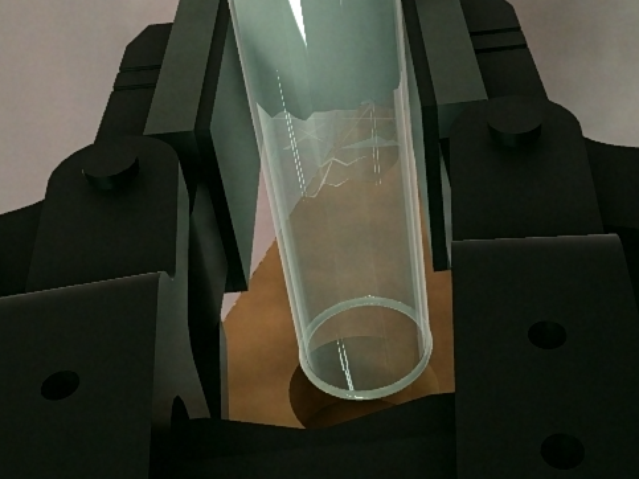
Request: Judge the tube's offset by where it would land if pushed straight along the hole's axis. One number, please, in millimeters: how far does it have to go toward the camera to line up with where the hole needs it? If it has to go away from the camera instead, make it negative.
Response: +2 mm

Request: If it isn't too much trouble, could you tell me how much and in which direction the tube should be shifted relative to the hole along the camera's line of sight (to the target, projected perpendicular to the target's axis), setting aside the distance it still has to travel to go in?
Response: 2 mm toward the camera

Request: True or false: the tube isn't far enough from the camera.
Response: False

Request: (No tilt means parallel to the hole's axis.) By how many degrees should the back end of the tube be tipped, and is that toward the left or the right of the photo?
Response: 6°, toward the right.

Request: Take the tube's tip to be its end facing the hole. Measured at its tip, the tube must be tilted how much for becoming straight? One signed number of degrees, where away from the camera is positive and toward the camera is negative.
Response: -2°

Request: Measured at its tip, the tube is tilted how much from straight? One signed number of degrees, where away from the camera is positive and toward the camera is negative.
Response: +2°

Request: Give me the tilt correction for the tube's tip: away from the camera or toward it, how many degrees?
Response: Toward the camera, 2°
